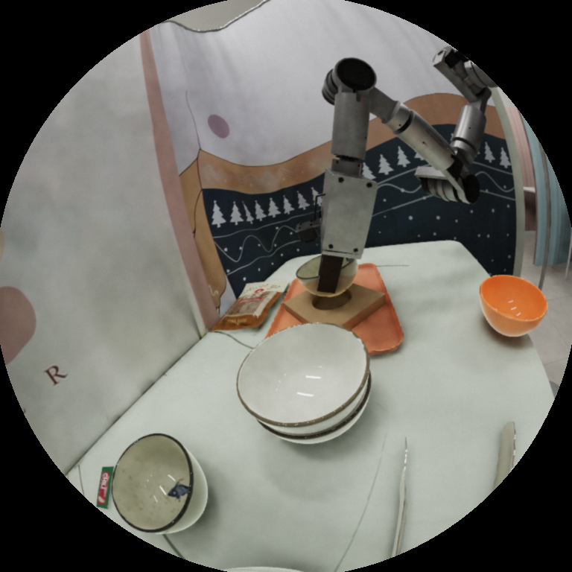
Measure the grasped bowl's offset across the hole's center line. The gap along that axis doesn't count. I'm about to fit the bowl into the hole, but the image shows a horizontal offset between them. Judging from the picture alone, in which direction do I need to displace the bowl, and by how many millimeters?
Left, 10.2 mm.
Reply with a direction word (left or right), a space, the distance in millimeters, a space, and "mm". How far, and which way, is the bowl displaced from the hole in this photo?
right 10.2 mm
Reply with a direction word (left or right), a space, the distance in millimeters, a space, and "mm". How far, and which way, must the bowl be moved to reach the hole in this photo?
left 10.2 mm
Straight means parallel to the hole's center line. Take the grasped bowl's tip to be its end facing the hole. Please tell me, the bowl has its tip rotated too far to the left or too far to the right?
Too far to the right.
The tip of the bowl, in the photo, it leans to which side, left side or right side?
right
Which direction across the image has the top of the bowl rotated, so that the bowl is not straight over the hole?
Left
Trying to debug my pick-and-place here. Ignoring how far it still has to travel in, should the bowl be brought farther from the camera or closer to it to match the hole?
Closer
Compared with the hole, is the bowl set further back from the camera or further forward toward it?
Further back
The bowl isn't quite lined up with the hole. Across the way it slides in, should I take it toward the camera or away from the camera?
toward
